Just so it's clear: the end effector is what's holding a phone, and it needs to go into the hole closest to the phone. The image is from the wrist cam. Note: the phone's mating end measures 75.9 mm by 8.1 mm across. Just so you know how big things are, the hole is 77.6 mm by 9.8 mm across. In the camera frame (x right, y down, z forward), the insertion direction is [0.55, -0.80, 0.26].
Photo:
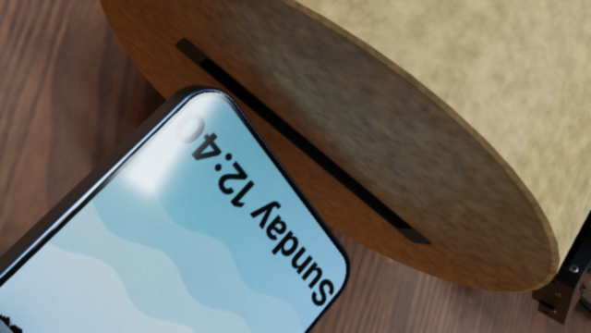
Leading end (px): (287, 178)
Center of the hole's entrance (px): (309, 149)
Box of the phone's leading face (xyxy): [209, 82, 355, 260]
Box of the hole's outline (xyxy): [198, 57, 413, 229]
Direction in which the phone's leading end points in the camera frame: [0.65, -0.69, 0.32]
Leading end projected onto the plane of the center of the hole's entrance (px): (312, 141)
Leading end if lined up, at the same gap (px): (285, 184)

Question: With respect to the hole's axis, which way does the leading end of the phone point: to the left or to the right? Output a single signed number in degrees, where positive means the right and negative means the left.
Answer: 8

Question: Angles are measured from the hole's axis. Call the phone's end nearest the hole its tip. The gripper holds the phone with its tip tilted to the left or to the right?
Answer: The tip is tilted to the right.

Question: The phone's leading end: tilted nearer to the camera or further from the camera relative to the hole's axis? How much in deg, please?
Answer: Further, 4°

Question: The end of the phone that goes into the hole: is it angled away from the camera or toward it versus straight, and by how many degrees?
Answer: Away from the camera, 4°

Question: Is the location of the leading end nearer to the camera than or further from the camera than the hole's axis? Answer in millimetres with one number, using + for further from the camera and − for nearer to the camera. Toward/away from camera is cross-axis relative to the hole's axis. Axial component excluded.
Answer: -7.8

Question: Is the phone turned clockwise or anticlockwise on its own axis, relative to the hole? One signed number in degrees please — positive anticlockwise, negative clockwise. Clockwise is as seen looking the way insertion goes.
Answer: -17
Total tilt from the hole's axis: 9°
